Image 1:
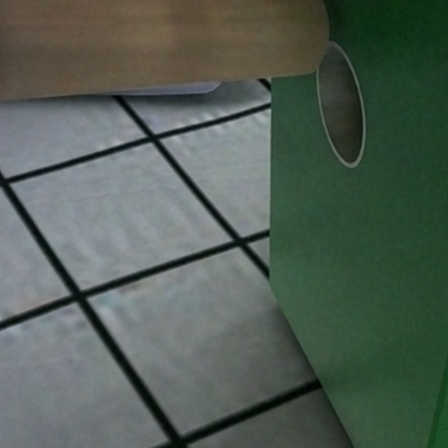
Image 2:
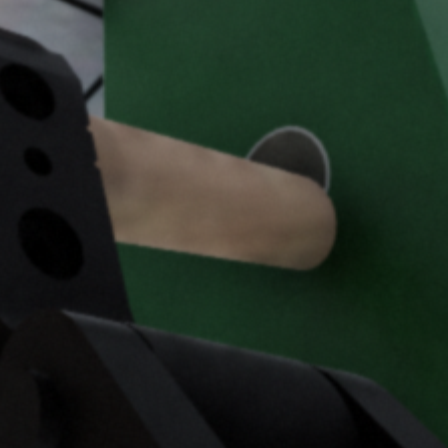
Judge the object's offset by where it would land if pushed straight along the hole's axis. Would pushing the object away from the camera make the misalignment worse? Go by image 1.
No
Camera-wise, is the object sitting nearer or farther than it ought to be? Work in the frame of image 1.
nearer
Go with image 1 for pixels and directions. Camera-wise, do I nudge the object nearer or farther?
farther
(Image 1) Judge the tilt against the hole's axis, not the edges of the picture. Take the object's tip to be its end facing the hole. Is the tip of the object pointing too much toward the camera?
No
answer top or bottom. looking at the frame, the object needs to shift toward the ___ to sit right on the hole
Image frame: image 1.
bottom
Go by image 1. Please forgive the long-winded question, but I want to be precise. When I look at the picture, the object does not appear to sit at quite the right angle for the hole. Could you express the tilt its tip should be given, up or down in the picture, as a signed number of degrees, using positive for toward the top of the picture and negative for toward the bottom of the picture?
+5.9°
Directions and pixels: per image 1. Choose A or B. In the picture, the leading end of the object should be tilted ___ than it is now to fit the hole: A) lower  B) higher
B
